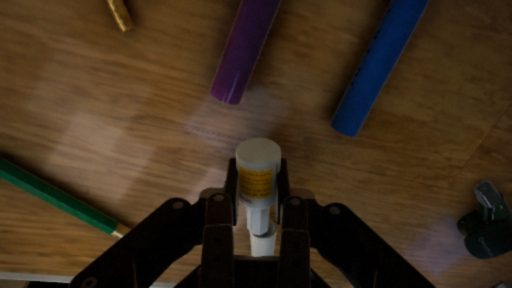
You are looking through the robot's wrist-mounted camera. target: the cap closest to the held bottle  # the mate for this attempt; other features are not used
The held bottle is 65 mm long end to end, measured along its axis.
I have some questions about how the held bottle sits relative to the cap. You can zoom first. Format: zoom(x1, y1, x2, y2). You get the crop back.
zoom(180, 130, 310, 260)
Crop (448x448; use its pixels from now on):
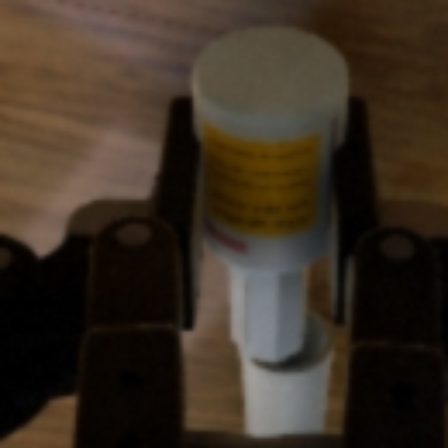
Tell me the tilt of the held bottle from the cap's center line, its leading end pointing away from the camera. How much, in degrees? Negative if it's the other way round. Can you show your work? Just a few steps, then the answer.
Leading end at (269, 332)
50 mm back along its center line: (270, 137)
If it were straight, that would be at (270, 122)
The difference has a component of 13.7 px towards the camera
At about 3.37 px/mm, that's 13.7 / 3.37 = 4.1 mm
Its tail end leans asin(4.1 / 50) = 5° that way, so its leading end points away from the camera
=> 5
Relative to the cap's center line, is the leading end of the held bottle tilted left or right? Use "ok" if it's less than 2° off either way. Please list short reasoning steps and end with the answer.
Leading end at (269, 332)
50 mm back along its center line: (270, 137)
If it were straight, that would be at (270, 122)
The difference has a component of 0.0 px left
At about 5.83 px/mm, that's 0.0 / 5.83 = 0.0 mm
Its tail end leans asin(0.0 / 50) = 0° that way
=> ok
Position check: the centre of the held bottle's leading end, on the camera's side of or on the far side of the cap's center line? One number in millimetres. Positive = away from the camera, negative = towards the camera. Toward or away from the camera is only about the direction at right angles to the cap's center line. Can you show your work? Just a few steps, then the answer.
Leading end at (269, 332), cap at (286, 337)
Gap along the axis ≈ 8.5 mm
Pushed straight in, it lands at (268, 363)
Its miss has a component of 26.0 px towards the camera
Scale that way ≈ 3.69 px/mm
Offset = 26.0 / 3.69 = 7.0 mm
=> -7.0
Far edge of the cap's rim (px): (286, 308)
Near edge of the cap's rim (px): (286, 367)
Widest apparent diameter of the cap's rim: 80 px
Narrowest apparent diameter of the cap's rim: 58 px
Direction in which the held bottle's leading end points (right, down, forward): [0.00, 0.81, 0.58]
